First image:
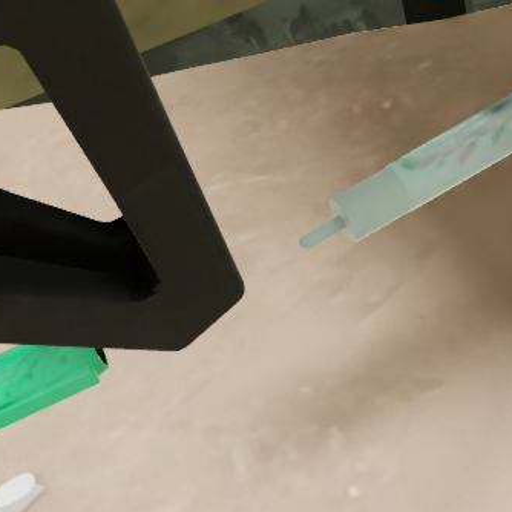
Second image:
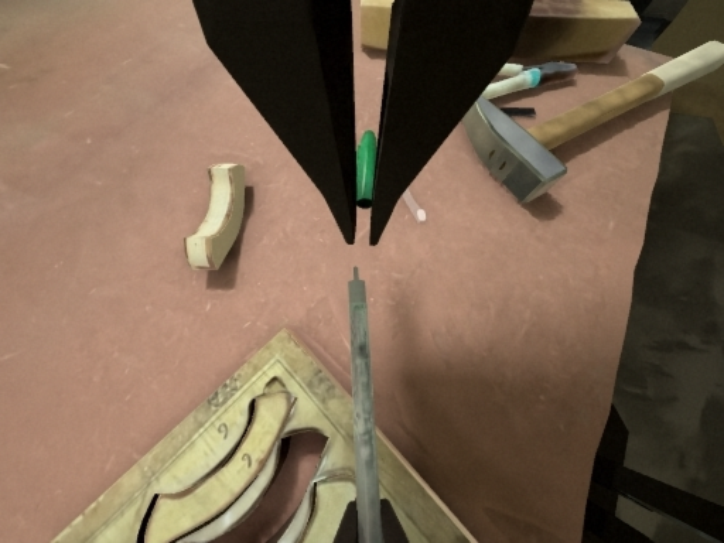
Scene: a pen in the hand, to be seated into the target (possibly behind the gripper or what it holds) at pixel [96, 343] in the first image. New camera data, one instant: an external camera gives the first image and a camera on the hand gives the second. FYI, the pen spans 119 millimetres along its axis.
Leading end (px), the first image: (299, 245)
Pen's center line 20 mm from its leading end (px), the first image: (419, 177)
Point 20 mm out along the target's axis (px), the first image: (214, 285)
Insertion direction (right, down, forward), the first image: [-0.90, 0.43, 0.11]
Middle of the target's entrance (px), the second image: (364, 203)
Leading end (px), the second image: (355, 266)
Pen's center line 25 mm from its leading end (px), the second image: (358, 325)
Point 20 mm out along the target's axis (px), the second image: (362, 240)
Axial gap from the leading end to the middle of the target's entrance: 33.8 mm
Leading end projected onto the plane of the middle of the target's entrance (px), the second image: (360, 201)
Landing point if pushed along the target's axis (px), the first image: (94, 345)

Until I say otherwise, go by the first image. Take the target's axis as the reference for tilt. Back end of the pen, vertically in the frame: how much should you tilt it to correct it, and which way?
4°, down

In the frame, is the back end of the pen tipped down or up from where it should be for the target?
up

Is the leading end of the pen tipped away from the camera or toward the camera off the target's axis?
Toward

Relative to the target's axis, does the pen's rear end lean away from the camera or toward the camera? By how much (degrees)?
Away, 5 degrees

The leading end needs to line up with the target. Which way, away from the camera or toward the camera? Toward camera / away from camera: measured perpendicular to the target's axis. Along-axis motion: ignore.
Away

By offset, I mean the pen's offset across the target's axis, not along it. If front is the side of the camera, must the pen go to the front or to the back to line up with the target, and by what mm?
To the back, 2.6 mm.
